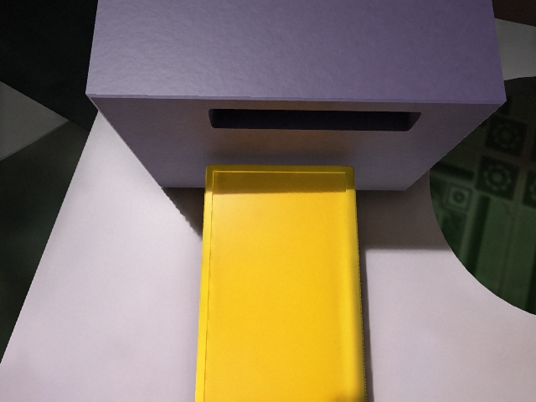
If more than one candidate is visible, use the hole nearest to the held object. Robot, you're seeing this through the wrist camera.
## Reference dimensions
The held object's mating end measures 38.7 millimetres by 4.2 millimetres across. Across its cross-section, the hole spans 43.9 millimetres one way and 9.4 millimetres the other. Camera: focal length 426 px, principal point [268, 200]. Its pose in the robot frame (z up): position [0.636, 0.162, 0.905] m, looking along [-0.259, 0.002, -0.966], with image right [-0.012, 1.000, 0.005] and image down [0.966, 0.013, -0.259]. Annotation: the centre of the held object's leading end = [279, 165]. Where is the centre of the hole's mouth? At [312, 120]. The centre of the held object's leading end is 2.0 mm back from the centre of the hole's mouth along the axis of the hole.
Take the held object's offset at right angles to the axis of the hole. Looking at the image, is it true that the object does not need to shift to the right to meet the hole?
No

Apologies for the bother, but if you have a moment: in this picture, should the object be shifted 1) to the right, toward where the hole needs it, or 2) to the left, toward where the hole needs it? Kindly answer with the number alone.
1

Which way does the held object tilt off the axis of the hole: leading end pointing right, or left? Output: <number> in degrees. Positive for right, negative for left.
0

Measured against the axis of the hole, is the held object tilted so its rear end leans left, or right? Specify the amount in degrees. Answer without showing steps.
0 degrees

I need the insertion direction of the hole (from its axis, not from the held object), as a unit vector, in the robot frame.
[-1.00, 0.00, 0.00]
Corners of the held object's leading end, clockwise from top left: [205, 162], [354, 162], [352, 167], [207, 168]

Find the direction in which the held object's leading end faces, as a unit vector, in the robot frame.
[-1.00, 0.00, 0.01]
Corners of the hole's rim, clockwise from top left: [206, 108], [424, 112], [408, 131], [212, 128]

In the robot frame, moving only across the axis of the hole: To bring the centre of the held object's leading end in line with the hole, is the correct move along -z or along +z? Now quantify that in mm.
22 mm +z
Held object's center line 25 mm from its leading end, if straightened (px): [278, 260]
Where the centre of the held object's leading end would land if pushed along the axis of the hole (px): [279, 157]

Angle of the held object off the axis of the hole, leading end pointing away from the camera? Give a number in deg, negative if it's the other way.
-1

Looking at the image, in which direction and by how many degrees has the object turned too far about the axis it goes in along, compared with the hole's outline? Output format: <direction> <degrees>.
counterclockwise 3

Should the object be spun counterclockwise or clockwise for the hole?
Clockwise

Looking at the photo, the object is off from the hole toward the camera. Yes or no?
No
